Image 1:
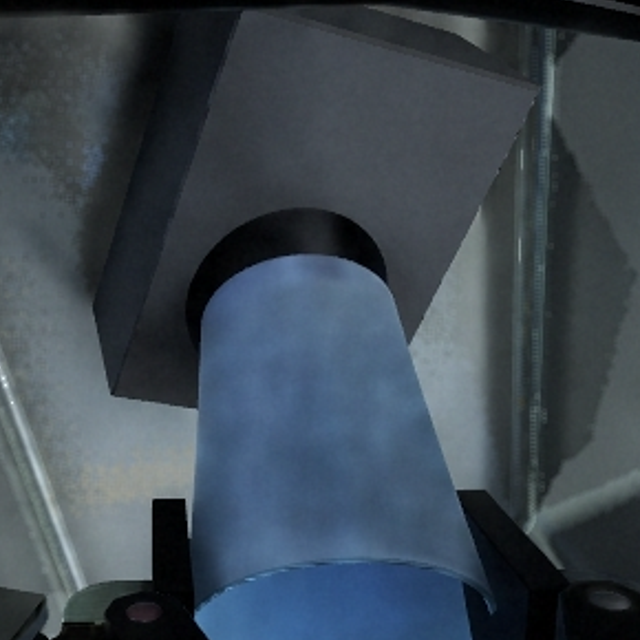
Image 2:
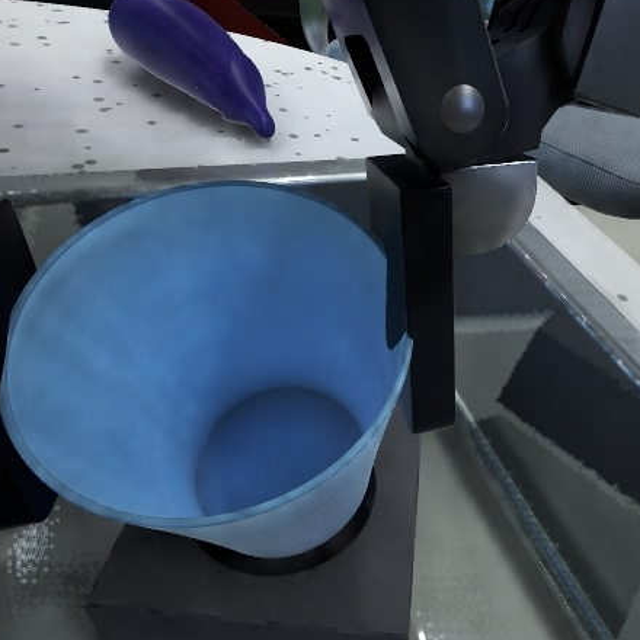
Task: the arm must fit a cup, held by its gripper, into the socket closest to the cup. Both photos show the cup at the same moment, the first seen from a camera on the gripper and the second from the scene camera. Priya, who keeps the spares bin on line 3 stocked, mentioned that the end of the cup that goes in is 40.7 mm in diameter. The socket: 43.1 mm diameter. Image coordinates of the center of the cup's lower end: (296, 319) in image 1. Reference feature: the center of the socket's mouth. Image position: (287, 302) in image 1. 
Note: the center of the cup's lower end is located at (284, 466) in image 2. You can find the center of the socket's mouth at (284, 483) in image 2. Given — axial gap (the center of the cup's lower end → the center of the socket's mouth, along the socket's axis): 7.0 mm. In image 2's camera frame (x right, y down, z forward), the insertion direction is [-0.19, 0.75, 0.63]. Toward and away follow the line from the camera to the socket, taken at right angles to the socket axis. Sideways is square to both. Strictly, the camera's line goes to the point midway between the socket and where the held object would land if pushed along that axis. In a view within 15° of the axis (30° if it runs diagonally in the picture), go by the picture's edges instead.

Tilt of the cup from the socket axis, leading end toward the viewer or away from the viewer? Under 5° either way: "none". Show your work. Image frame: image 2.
Leading end at (284, 466)
50 mm back along its center line: (243, 377)
If it were straight, that would be at (287, 297)
The difference has a component of 66.8 px toward the viewer
At about 4.38 px/mm, that's 66.8 / 4.38 = 15.3 mm
Its rear end leans asin(15.3 / 50) = 18° that way, so its leading end points away from the viewer
Answer: Away
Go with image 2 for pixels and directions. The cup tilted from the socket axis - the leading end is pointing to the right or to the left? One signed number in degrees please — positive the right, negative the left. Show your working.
Leading end at (284, 466)
50 mm back along its center line: (243, 377)
If it were straight, that would be at (287, 297)
The difference has a component of 40.1 px to the left
At about 6.57 px/mm, that's 40.1 / 6.57 = 6.1 mm
Its rear end leans asin(6.1 / 50) = 7° that way, so its leading end points to the right
Answer: 7
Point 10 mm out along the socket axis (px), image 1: (300, 327)
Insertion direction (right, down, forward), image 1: [-0.14, -0.55, 0.82]
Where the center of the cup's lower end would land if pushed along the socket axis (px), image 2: (284, 483)
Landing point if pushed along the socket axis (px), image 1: (287, 302)
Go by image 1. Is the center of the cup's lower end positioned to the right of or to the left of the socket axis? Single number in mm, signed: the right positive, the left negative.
0.0
